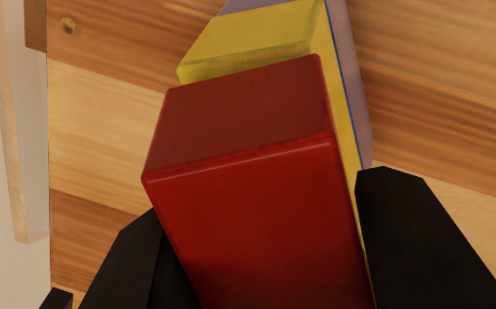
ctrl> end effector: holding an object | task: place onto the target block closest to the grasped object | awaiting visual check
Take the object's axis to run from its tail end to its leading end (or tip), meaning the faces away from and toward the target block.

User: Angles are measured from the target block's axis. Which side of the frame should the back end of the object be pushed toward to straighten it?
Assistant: Left

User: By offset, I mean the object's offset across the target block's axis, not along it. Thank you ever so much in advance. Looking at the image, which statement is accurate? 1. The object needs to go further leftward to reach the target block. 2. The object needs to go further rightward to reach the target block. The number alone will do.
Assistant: 1

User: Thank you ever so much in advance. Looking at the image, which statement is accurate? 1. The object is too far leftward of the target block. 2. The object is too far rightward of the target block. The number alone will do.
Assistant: 2

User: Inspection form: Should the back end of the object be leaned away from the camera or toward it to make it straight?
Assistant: The back end should be leaned 3° away from the camera.

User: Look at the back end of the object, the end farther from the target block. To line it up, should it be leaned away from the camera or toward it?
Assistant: Away
